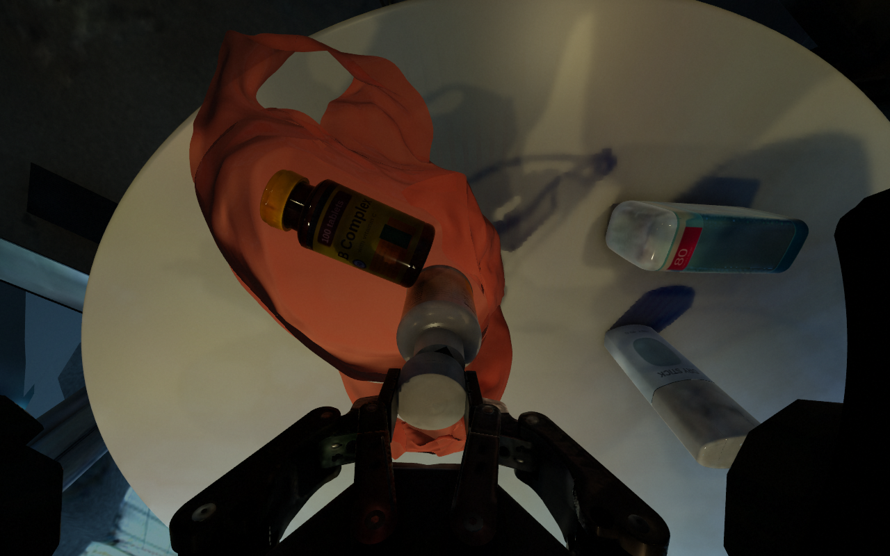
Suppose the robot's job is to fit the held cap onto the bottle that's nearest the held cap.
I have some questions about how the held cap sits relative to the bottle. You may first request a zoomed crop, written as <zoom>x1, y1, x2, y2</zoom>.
<zoom>370, 320, 480, 430</zoom>
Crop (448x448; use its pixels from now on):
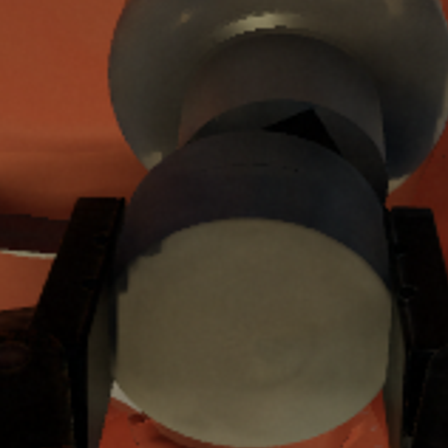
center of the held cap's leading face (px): [255, 240]
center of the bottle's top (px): [280, 187]
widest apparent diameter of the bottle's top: 216 px
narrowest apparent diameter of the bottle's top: 168 px
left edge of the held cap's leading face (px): [122, 237]
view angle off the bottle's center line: 40 degrees
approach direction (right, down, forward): [-0.01, -0.41, 0.91]
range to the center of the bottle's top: 18.5 cm
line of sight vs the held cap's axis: 40 degrees
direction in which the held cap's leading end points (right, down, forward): [0.00, -0.37, 0.93]
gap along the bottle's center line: 2.7 mm
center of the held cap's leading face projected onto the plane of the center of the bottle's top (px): [255, 227]
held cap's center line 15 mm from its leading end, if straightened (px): [252, 320]
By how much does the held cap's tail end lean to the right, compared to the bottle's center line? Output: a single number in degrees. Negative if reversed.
-1
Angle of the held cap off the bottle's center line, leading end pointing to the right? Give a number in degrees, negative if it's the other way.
1
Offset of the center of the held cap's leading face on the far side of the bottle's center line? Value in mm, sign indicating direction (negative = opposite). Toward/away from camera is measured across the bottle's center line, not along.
7.4
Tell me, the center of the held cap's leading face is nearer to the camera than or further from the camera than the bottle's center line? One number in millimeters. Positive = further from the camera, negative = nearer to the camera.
7.4
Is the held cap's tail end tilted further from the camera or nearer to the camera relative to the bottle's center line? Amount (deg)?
nearer, 2 degrees
